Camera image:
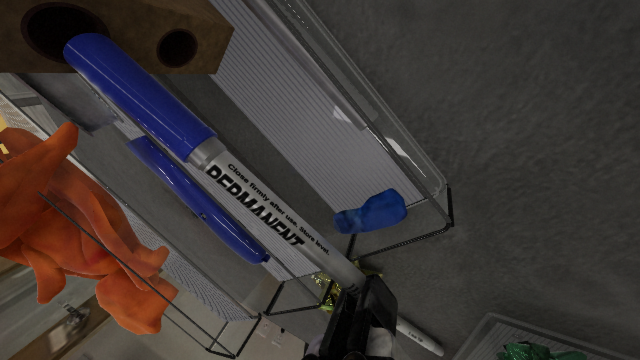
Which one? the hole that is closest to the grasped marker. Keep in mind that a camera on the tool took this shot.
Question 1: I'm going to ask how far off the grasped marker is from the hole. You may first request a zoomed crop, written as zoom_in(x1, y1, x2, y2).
zoom_in(10, 0, 290, 280)
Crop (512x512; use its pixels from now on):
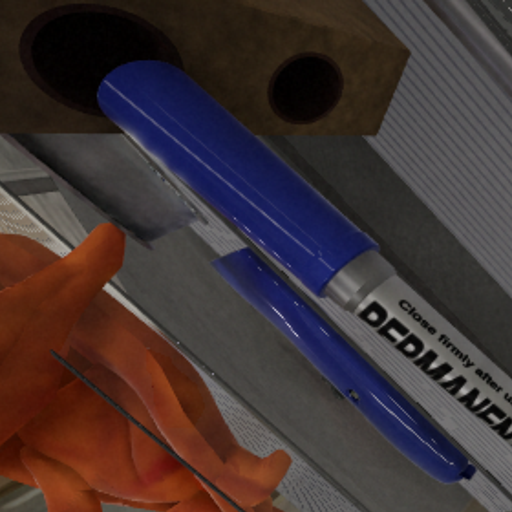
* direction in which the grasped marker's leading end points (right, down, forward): [-0.68, -0.69, -0.26]
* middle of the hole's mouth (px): [113, 67]
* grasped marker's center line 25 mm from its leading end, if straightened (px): [249, 190]
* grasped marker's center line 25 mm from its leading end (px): [263, 195]
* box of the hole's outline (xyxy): [31, 11, 176, 112]
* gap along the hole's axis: 4.7 mm
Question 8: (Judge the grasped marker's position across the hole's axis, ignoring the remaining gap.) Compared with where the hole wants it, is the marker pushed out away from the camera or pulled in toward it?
Pushed out
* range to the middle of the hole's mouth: 11.8 cm
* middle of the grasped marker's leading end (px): [146, 93]
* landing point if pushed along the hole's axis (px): [126, 74]
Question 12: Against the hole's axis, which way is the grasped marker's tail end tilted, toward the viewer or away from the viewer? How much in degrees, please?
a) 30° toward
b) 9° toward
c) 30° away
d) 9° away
d
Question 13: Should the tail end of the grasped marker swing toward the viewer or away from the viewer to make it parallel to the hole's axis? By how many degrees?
9° toward
